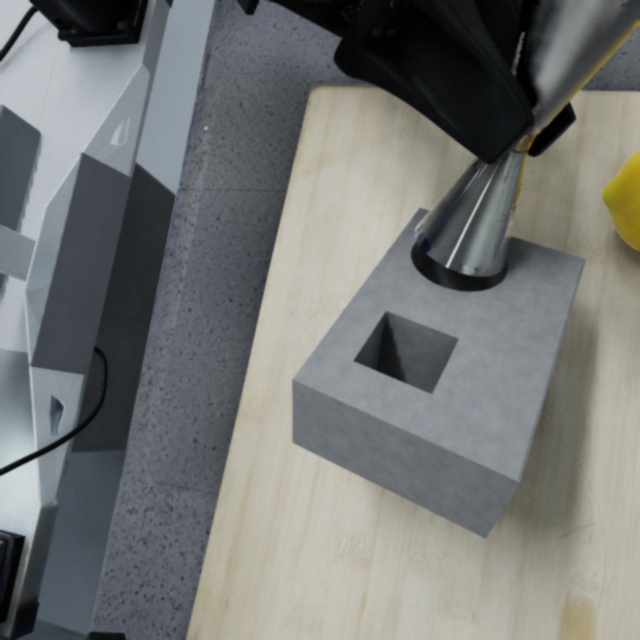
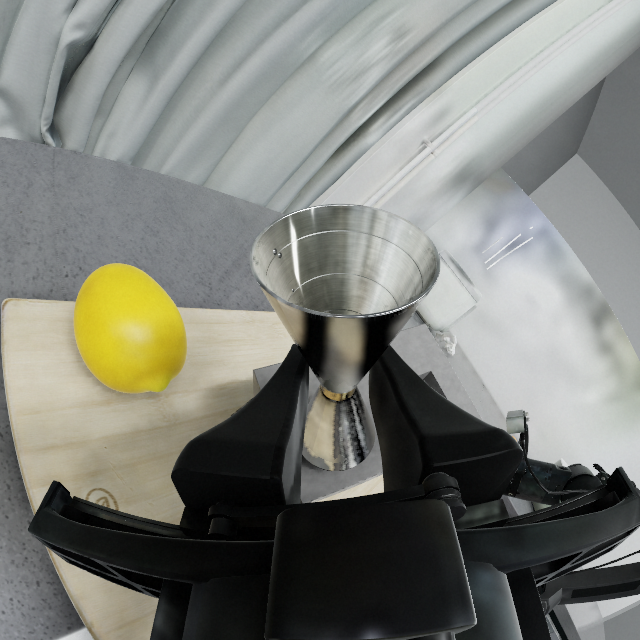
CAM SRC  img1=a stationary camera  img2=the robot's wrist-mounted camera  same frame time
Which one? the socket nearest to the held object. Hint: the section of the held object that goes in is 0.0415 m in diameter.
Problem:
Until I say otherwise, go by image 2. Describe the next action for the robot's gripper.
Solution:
Tilt the held object's rear end 10 degrees right and 6 degrees toward the bottom of the picture, pivoting on its leading end. Shift the held object 0.5 mm right and 1.8 mm toward the top of the picture. Then slide it straight in.
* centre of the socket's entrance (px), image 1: (459, 259)
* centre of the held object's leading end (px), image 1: (459, 246)
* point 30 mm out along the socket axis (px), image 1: (475, 201)
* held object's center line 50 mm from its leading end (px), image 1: (513, 139)
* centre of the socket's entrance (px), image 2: (334, 433)
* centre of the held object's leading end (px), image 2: (335, 433)
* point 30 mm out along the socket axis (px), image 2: (347, 414)
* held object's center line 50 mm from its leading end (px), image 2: (338, 383)
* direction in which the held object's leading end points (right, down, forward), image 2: [0.02, 0.67, 0.74]
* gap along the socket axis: 5.8 mm
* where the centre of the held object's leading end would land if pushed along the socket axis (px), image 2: (333, 436)
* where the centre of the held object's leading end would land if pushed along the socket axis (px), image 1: (456, 256)
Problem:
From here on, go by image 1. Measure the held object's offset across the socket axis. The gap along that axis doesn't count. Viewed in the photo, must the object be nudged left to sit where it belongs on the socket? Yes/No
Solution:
No
